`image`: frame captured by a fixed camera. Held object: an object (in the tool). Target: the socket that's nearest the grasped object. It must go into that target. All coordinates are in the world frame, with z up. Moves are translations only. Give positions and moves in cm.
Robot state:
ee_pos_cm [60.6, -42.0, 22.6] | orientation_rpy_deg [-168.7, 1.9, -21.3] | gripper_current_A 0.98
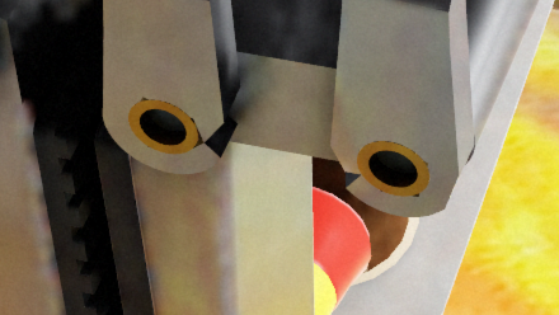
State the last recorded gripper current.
0.98 A
